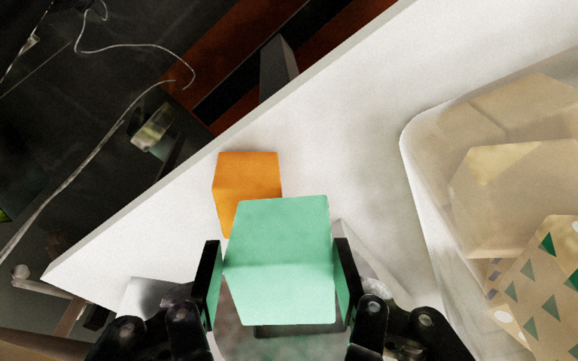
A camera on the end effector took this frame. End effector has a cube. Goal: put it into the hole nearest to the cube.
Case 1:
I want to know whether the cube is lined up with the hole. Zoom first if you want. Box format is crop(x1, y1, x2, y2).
crop(190, 171, 380, 361)
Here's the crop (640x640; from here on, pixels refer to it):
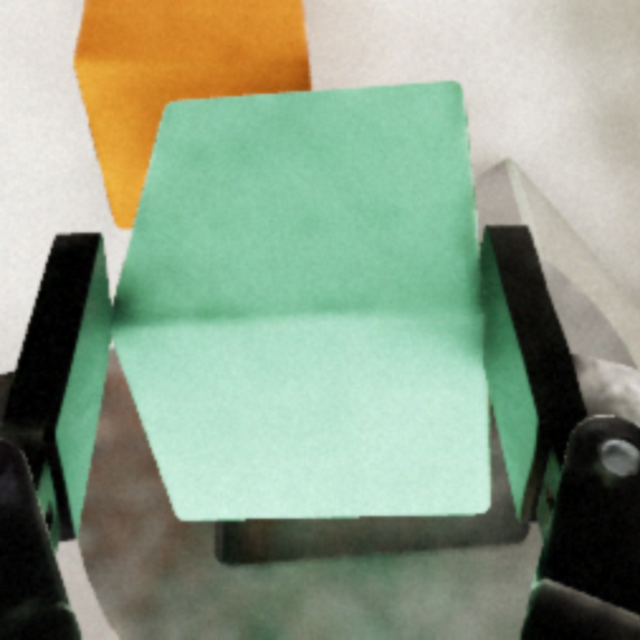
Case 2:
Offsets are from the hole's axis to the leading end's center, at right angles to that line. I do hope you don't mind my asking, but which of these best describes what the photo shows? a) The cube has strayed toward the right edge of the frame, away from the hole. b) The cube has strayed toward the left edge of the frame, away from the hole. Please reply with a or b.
b
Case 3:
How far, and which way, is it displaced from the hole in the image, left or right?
5.0 mm left
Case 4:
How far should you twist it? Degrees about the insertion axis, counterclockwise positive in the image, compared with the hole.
+5.2
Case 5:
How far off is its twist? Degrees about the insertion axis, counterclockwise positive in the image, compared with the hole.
-5.2
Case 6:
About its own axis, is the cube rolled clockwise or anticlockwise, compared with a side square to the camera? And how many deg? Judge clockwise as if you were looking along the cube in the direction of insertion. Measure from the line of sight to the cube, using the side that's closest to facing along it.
Clockwise, 14.5°
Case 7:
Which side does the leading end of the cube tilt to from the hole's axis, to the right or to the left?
Right
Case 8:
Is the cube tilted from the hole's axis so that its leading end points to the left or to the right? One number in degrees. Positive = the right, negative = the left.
4.2
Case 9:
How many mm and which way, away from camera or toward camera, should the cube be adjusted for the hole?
4.9 mm away from the camera.
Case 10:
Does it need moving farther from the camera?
Yes.
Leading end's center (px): [336, 391]
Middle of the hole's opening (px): [362, 419]
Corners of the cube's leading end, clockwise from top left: [216, 292], [471, 279], [489, 517], [176, 524]
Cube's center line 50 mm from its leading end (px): [298, 230]
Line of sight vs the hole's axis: 31.4°
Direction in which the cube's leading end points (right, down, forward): [0.14, 0.79, 0.60]
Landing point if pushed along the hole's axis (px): [341, 442]
